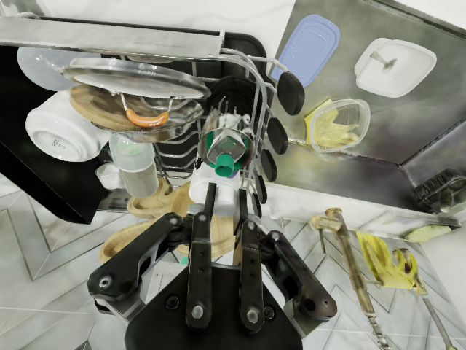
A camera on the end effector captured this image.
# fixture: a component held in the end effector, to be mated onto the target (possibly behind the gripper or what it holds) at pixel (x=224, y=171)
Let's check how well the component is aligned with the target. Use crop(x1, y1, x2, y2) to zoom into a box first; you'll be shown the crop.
crop(170, 130, 270, 230)
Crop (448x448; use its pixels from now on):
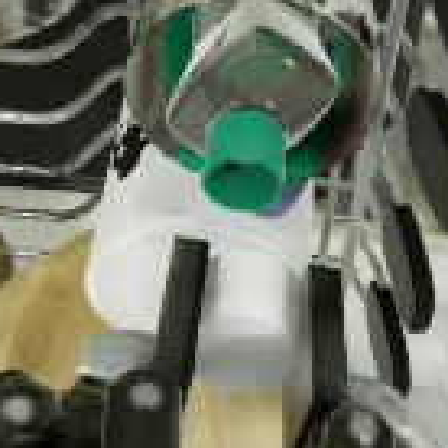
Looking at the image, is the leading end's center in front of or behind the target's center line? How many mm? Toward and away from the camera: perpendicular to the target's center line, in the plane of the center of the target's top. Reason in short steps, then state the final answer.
Leading end at (243,290), target at (242,185)
Gap along the axis ≈ 34.7 mm
Pushed straight on, it lands at (253,169)
Its miss has a component of 16.6 px toward the viewer
Scale that way ≈ 2.8 px/mm
Offset = 16.6 / 2.8 = 5.9 mm
So: In front, 5.9 mm
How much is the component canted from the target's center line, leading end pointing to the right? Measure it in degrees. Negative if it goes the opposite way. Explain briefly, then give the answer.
Leading end at (243,290)
10 mm back along its center line: (242,325)
If it were straight, that would be at (239,330)
The difference has a component of 1.5 px to the right
At about 4.9 px/mm, that's 1.5 / 4.9 = 0.3 mm
Its rear end leans asin(0.3 / 10) = 2° that way, so its leading end points to the left
So: -2
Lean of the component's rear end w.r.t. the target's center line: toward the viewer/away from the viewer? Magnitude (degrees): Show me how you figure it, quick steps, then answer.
If it were straight, the component would be seen about 55° from end-on
It's seen about 45° from end-on
Its rear end leans 55 - 45 = 10° toward the viewer, so its leading end points away from the viewer
So: Toward, 10 degrees
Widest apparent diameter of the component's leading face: 110 px
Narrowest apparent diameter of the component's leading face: 79 px
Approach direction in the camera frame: [0.04, -0.76, 0.65]
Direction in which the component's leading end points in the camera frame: [-0.01, -0.63, 0.78]
